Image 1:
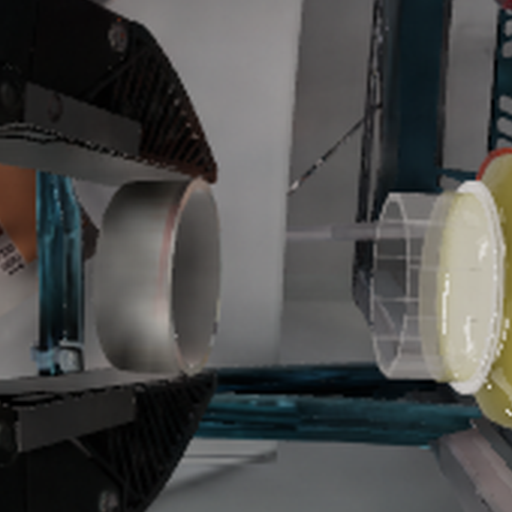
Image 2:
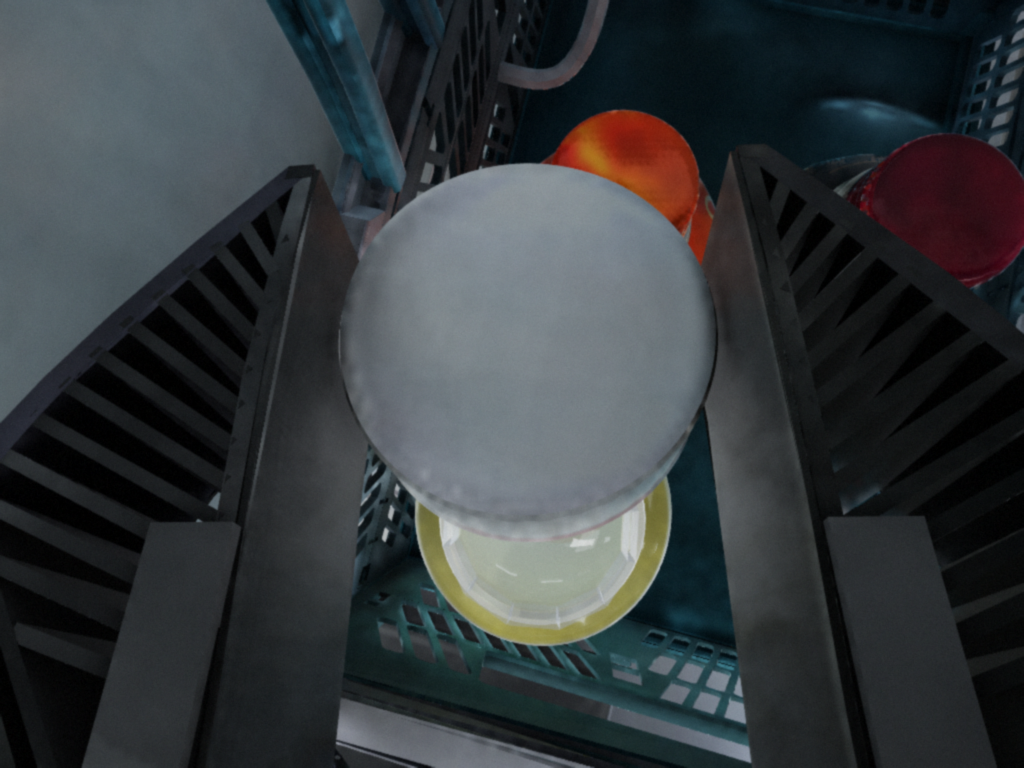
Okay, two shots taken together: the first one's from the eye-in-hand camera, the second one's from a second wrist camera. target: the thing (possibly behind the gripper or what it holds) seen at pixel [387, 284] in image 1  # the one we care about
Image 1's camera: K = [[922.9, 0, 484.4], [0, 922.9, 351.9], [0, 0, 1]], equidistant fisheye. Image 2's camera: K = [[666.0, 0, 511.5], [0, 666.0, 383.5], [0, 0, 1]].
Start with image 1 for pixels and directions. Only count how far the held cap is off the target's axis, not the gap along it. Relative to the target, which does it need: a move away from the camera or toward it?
toward
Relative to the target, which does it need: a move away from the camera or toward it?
toward
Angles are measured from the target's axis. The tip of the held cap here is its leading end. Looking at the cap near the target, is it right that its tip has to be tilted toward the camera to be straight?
No
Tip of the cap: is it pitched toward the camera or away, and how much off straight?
Toward, 16°
